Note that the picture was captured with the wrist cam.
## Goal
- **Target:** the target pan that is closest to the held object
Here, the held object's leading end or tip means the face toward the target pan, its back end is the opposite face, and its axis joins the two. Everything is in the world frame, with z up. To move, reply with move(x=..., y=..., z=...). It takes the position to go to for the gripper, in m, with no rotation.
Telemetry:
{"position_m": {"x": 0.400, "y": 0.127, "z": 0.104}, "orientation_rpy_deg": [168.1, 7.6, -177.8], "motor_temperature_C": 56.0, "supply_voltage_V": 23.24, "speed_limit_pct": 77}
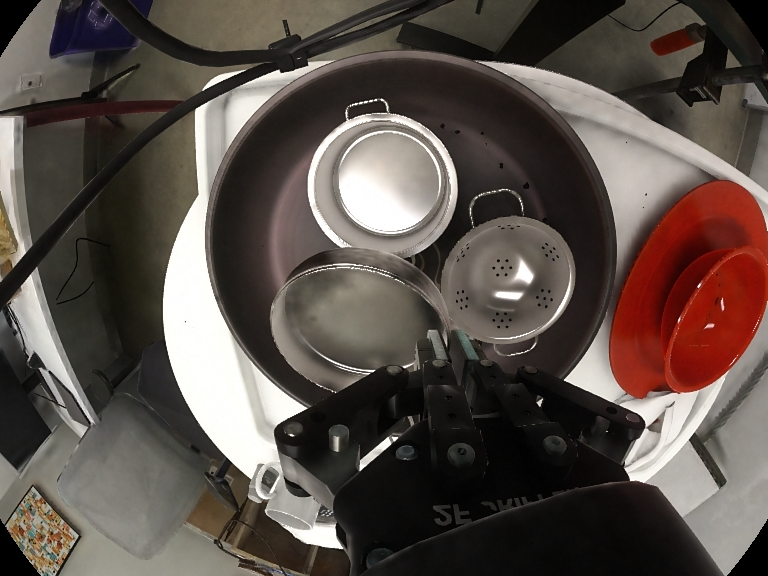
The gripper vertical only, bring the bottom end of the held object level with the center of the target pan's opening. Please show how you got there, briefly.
Now at {"x": 0.400, "y": 0.127, "z": 0.104}
Move by {"x": 0.000, "y": 0.000, "z": -0.034}
x: 0.400 + 0.000 = 0.400
y: 0.127 + 0.000 = 0.127
z: 0.104 - 0.034 = 0.070
=> move(x=0.400, y=0.127, z=0.070)
